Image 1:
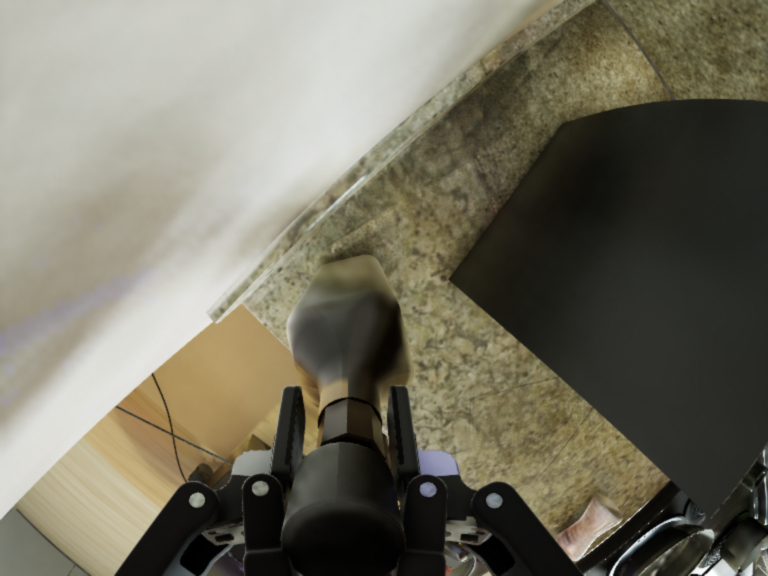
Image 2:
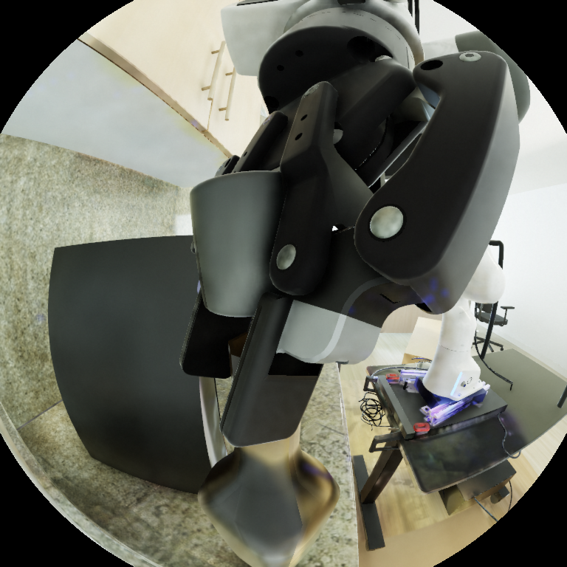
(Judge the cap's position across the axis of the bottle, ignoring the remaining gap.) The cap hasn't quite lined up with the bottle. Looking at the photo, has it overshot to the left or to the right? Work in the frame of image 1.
It has overshot to the left.
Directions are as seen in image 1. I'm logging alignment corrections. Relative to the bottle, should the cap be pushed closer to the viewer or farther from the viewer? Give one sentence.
It should be pushed farther from the viewer.
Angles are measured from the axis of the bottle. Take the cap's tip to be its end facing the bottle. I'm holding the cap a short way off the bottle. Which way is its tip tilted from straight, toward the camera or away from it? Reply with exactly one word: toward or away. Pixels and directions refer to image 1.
away
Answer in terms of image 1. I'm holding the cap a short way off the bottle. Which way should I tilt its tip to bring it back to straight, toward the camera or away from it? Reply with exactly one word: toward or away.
toward
